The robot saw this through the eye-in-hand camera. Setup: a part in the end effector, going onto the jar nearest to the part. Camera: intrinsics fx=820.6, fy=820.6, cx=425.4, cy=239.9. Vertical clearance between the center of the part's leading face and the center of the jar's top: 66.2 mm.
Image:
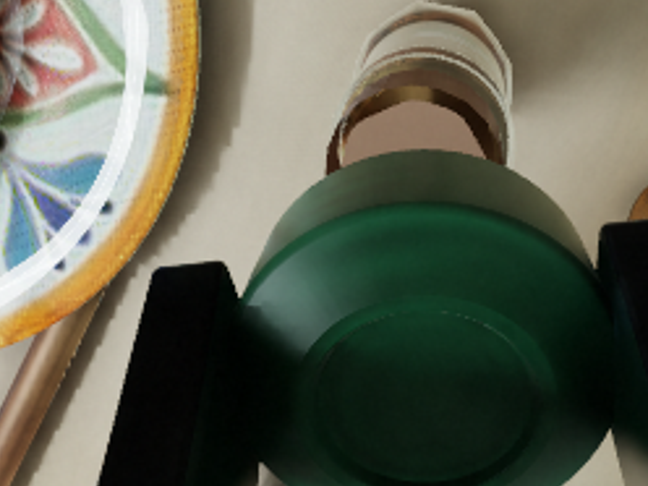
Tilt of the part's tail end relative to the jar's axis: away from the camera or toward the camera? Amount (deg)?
Away, 4 degrees
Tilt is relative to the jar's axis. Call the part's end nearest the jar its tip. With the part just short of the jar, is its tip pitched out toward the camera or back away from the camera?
Out toward the camera
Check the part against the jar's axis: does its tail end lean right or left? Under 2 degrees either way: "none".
Right
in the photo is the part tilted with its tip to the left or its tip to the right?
left
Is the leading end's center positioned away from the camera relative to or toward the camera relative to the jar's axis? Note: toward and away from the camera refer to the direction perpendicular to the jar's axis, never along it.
Toward
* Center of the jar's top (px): [412, 175]
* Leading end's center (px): [424, 305]
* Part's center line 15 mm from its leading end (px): [424, 382]
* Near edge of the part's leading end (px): [452, 149]
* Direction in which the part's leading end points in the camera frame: [0.00, -0.46, 0.89]
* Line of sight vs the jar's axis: 18 degrees
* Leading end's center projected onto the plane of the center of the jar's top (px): [441, 151]
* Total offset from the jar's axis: 7.5 mm
